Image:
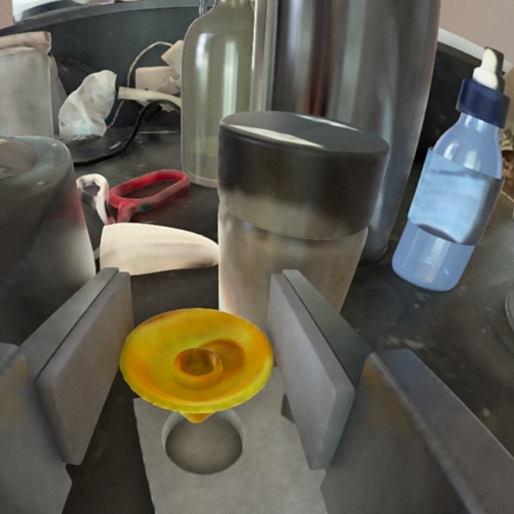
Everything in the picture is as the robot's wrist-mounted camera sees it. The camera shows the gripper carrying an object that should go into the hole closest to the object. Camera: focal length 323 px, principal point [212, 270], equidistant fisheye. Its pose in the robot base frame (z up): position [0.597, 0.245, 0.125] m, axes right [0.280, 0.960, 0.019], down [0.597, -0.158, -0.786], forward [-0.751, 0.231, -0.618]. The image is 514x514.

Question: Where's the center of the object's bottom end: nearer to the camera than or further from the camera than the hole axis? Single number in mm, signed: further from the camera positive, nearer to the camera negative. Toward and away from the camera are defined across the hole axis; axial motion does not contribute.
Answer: 4.1
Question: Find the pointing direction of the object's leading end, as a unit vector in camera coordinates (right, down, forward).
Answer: [-0.02, 0.89, 0.45]
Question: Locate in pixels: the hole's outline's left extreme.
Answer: [161, 435]
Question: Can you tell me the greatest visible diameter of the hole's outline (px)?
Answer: 84
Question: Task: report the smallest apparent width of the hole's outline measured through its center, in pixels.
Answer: 74
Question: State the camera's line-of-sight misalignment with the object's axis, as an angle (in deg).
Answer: 41
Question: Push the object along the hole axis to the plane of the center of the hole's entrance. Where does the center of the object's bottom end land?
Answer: [198, 424]
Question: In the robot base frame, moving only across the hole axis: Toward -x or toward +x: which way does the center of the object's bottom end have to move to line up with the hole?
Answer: +x
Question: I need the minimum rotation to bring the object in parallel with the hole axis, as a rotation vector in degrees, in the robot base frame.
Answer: [3, 11, 0]
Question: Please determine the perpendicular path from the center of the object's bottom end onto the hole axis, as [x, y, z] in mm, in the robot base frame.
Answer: [4.3, 0.6, 0.0]
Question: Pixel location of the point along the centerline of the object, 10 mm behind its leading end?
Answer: [196, 370]
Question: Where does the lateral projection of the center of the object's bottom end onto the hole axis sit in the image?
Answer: [203, 409]
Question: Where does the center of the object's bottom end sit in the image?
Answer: [197, 396]
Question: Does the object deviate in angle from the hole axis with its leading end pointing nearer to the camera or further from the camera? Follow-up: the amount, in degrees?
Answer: 12 deg nearer
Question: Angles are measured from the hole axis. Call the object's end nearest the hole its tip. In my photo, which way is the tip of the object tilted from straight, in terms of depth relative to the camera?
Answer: Toward the camera
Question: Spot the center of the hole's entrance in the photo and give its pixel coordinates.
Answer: [203, 435]
